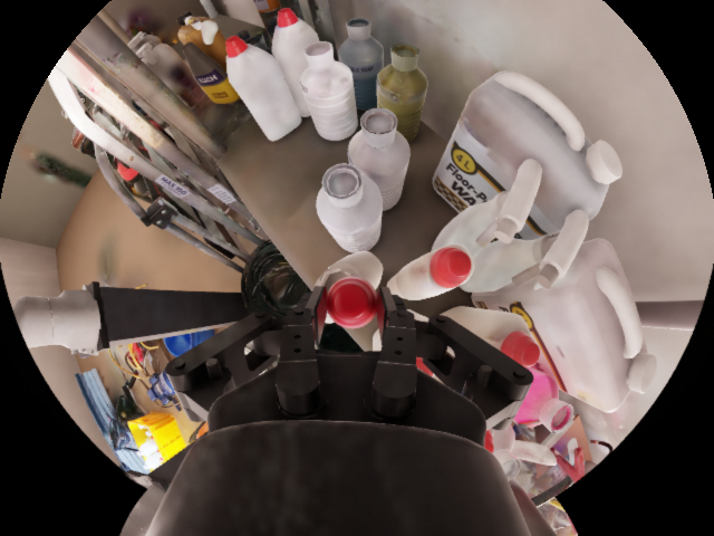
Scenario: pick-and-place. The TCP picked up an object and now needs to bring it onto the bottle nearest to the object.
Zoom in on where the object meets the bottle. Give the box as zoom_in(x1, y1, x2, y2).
zoom_in(310, 250, 430, 370)
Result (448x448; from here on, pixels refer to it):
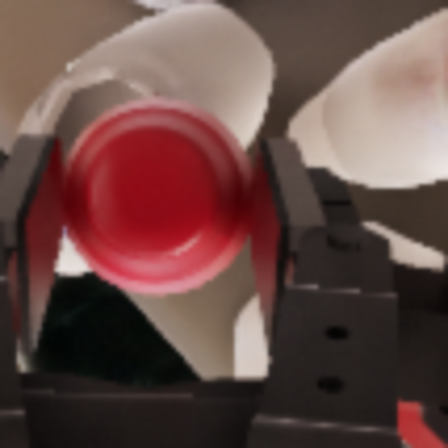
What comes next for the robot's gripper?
Swing the object's back end 4° left and 3° down in the image, pivoting on its leading end. Shift the object 14.5 mm left and 12.0 mm up in the image. Then push it straight on.
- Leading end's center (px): [157, 196]
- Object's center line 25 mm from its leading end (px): [152, 193]
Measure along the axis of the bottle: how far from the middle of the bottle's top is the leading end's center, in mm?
Can't tell exactly when looking along the axis: about 20 to 41 mm. A look from the side would settle it.
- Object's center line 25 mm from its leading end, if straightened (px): [141, 202]
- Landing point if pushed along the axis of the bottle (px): [170, 191]
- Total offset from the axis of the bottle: 18.8 mm
